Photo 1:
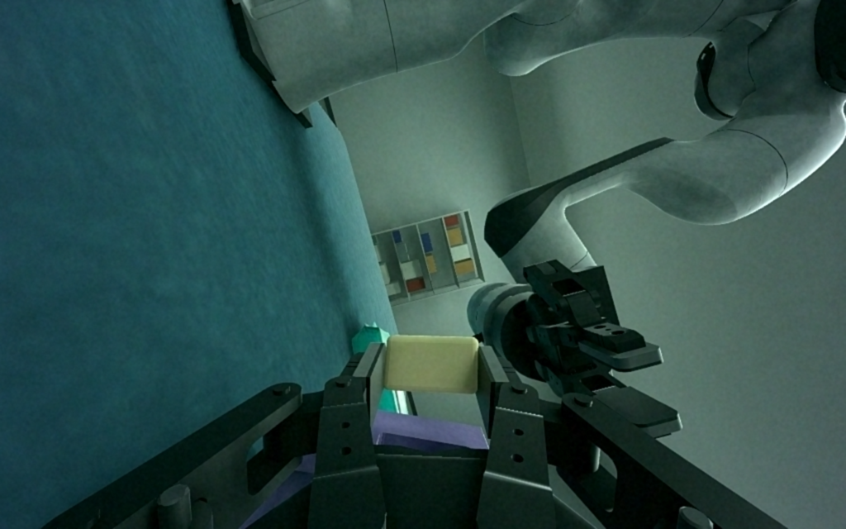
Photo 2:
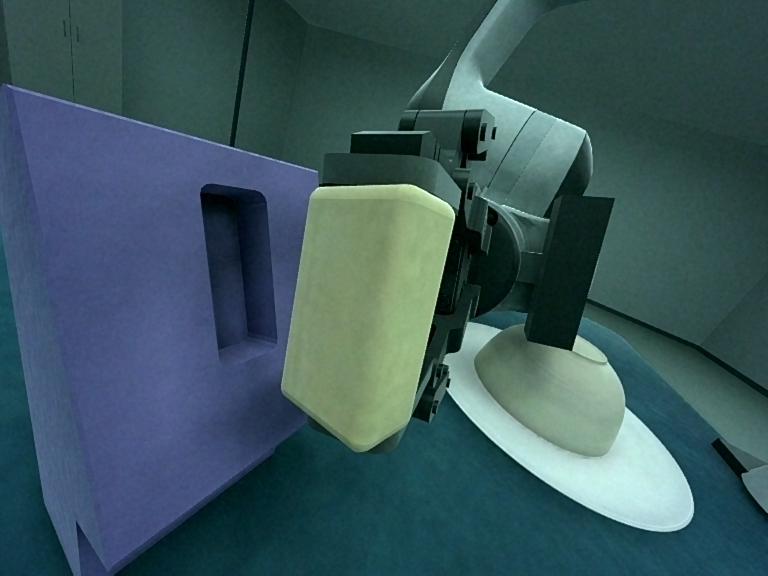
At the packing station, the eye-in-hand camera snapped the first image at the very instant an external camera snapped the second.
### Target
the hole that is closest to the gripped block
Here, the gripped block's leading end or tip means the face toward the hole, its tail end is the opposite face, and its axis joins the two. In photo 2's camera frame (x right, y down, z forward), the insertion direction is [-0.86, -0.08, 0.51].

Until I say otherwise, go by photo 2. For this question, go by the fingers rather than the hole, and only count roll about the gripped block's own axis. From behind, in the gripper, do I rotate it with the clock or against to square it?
against

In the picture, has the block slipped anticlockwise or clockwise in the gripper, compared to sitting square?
clockwise

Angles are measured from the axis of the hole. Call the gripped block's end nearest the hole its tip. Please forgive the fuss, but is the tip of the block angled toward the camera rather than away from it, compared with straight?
No

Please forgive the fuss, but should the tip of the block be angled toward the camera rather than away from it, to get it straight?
Yes

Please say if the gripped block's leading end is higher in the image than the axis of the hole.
No

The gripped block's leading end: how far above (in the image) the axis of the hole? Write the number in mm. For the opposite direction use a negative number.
-2.1

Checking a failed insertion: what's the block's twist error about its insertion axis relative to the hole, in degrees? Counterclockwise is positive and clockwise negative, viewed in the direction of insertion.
-8°

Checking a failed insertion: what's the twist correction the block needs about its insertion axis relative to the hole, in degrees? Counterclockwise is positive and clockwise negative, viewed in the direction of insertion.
8°

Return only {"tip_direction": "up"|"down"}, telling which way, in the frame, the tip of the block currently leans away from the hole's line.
{"tip_direction": "up"}

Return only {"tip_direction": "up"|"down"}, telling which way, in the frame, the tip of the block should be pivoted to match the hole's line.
{"tip_direction": "down"}

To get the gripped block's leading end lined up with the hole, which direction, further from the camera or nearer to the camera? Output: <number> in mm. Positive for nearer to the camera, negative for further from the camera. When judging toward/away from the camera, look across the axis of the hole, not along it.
+0.6
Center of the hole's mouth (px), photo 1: (425, 449)
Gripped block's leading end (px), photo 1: (430, 390)
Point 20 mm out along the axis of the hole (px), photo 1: (432, 405)
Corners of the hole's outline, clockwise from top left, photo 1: (379, 431), (471, 447), (477, 468), (374, 451)
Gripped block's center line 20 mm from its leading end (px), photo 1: (431, 345)
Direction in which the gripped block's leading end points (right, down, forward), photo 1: [-0.02, 0.98, -0.21]
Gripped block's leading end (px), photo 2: (320, 294)
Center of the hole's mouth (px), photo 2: (244, 277)
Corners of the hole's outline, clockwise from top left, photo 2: (198, 181), (266, 191), (278, 348), (220, 371)
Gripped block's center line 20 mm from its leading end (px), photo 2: (391, 323)
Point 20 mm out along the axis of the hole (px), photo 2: (297, 282)
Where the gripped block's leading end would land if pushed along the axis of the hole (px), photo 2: (245, 285)
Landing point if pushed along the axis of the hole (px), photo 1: (420, 448)
